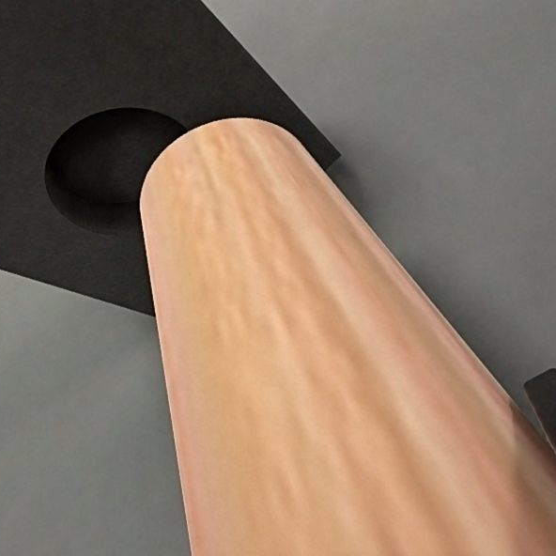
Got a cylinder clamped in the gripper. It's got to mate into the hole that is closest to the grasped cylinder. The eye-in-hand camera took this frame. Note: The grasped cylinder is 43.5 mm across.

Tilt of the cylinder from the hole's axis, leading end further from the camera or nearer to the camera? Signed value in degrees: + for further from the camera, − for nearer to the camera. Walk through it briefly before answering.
If it were straight, the cylinder would be seen about 41° from end-on
It's seen about 38° from end-on
Its tail end leans 41 - 38 = 3° nearer to the camera, so its leading end points further from the camera
=> 3
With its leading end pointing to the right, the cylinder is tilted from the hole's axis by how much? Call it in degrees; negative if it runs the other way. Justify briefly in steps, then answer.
Leading end at (232,198)
50 mm back along its center line: (314,378)
If it were straight, that would be at (333,373)
The difference has a component of 21.2 px to the left
At about 6.26 px/mm, that's 21.2 / 6.26 = 3.4 mm
Its tail end leans asin(3.4 / 50) = 4° that way, so its leading end points to the right
=> 4
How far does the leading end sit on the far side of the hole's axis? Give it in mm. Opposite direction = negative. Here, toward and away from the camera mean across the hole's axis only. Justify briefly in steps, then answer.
Leading end at (232,198), hole at (131,177)
Gap along the axis ≈ 31.4 mm
Pushed straight in, it lands at (198,139)
Its miss has a component of 11.8 px nearer to the camera
Scale that way ≈ 2.87 px/mm
Offset = 11.8 / 2.87 = 4.1 mm
=> -4.1
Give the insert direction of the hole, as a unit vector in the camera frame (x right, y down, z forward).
[-0.42, -0.56, 0.71]
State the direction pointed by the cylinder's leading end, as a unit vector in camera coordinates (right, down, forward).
[-0.36, -0.56, 0.75]
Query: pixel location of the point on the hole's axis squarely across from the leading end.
(150,245)
